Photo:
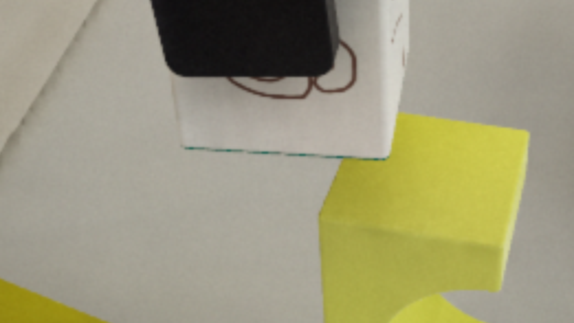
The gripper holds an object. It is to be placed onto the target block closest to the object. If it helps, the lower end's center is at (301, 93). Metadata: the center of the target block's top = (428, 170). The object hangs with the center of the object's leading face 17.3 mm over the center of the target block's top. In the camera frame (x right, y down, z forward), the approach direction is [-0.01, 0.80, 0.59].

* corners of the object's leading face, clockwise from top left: (228, 35), (409, 44), (388, 161), (178, 149)
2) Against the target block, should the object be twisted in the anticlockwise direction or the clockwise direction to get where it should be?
clockwise
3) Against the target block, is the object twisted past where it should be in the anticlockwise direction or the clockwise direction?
anticlockwise
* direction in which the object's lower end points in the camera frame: [0.01, 0.81, 0.59]
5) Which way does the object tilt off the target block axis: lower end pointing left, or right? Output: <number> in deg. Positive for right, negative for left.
1.0
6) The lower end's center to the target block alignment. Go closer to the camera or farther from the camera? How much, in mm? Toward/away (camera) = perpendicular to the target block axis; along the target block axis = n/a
farther, 2 mm
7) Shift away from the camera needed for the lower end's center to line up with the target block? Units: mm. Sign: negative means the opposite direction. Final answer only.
2
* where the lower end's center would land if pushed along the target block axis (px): (306, 180)
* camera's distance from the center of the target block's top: 17.6 cm
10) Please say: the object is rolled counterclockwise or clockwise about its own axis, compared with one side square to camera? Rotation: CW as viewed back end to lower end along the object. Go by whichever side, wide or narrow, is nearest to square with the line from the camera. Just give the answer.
clockwise
